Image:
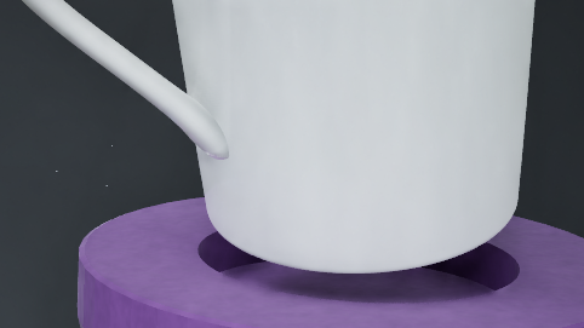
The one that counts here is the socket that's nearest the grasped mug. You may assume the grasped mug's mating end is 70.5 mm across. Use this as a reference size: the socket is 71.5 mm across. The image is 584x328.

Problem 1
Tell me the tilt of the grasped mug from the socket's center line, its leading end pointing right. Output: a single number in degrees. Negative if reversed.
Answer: 5

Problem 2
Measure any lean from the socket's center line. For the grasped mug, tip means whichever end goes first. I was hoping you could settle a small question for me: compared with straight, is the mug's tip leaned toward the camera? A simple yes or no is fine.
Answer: No

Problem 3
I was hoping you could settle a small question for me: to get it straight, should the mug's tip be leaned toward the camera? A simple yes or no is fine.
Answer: Yes

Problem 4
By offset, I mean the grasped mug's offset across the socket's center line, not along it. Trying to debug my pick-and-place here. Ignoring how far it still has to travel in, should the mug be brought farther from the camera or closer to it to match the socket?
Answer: Closer

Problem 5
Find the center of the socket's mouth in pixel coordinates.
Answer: (358, 256)

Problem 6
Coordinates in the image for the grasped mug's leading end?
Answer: (361, 200)

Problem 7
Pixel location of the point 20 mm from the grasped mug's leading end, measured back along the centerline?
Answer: (358, 118)

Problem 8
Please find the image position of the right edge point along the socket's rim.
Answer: (519, 267)

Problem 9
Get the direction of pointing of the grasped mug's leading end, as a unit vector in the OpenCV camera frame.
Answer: [0.05, 0.89, 0.46]

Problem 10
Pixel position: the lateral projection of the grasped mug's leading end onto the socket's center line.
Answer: (361, 204)

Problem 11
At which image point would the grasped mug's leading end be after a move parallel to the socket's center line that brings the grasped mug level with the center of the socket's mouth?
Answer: (358, 252)

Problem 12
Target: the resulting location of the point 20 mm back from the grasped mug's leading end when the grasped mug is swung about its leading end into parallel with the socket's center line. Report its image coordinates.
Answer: (367, 112)
